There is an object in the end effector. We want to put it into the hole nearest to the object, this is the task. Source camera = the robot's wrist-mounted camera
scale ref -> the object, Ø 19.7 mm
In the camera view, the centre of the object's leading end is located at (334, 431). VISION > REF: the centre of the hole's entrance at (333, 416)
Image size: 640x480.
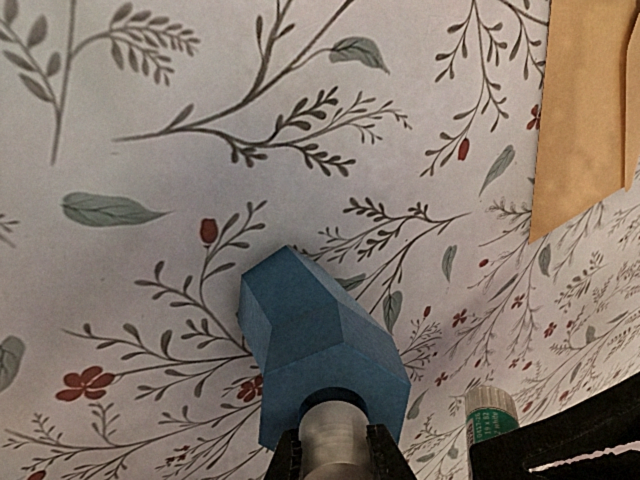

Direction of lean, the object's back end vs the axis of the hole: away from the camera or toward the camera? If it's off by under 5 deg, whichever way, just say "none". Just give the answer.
none

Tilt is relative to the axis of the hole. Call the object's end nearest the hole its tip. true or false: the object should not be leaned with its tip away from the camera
true

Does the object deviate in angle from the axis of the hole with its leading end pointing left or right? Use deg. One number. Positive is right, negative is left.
0

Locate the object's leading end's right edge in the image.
(369, 428)

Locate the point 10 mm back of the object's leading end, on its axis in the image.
(336, 460)

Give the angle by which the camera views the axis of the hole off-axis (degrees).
43

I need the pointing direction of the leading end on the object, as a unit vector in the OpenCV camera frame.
[-0.02, -0.23, 0.97]

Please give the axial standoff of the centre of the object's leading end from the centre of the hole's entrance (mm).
4.9

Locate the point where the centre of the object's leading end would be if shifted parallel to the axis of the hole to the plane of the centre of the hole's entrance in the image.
(333, 417)

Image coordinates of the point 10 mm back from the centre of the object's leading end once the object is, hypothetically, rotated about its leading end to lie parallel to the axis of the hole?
(337, 462)
